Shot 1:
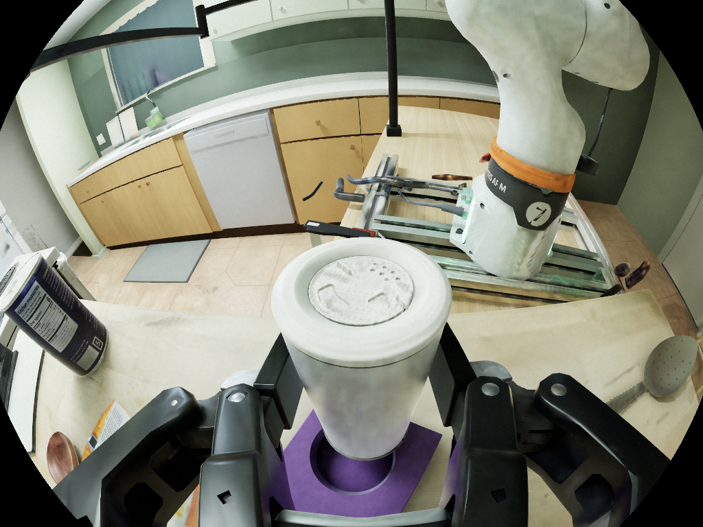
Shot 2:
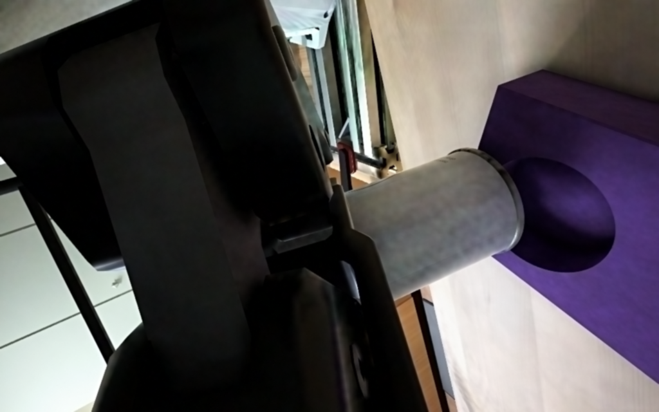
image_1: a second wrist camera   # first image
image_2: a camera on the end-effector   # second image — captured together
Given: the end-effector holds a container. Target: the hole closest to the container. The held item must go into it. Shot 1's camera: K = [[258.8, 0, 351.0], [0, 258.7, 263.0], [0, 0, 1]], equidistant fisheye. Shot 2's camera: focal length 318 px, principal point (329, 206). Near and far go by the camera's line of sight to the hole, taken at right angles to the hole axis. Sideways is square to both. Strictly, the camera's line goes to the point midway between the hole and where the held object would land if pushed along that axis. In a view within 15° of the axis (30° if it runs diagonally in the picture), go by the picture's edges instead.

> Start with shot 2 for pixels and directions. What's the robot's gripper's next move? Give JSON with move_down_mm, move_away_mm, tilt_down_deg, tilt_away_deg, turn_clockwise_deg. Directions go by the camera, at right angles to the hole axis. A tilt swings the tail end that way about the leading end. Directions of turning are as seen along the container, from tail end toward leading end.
{"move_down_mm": 19.3, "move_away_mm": -13.4, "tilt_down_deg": 6, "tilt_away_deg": -8, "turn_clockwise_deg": 0}

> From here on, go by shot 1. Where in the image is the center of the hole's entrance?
(352, 456)

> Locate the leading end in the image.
(365, 420)

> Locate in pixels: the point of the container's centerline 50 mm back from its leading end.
(364, 384)

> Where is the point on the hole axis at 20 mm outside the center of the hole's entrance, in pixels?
(349, 454)

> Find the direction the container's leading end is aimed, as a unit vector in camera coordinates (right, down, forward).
[0.05, 0.81, 0.58]

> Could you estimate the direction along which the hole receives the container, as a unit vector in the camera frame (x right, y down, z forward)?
[0.07, 0.70, 0.71]

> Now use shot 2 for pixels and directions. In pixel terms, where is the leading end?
(476, 200)

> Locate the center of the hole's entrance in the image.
(538, 216)

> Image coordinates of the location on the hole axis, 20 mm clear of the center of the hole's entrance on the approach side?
(508, 235)

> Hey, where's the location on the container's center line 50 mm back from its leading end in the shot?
(382, 239)

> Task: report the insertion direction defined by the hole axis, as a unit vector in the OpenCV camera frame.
[0.85, -0.38, 0.37]

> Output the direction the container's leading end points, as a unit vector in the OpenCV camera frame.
[0.91, -0.34, 0.22]

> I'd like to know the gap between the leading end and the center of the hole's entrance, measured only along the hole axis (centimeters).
0.94 cm

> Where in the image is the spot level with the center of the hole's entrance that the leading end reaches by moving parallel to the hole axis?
(489, 193)

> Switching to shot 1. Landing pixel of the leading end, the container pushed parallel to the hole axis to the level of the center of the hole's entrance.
(366, 423)

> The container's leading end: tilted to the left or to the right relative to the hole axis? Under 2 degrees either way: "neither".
neither

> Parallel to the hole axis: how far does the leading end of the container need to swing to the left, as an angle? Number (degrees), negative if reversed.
-1
